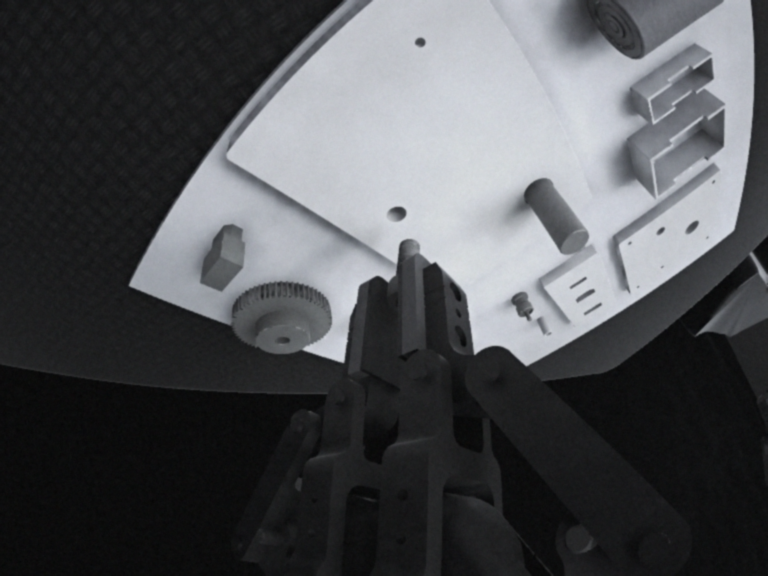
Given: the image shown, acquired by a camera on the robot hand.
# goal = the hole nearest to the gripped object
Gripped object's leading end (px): (409, 246)
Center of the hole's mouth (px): (396, 214)
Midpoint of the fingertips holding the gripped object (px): (405, 298)
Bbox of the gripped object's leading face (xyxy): [399, 238, 419, 253]
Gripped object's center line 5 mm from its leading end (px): (408, 255)
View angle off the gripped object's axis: 42.9°
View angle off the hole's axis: 42.8°
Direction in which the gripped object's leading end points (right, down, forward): [0.11, -0.76, 0.64]
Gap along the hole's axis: 25 mm
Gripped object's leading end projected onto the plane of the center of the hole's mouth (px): (395, 205)
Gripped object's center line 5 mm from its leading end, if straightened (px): (412, 255)
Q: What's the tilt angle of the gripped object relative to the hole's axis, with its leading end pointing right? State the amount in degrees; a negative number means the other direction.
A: +16.0
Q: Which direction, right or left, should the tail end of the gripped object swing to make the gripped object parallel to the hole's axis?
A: Right
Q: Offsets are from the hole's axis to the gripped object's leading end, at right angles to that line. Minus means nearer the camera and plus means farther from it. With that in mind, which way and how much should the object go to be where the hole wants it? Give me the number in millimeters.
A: +6 mm
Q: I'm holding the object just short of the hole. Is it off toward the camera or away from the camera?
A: It's off toward the camera.
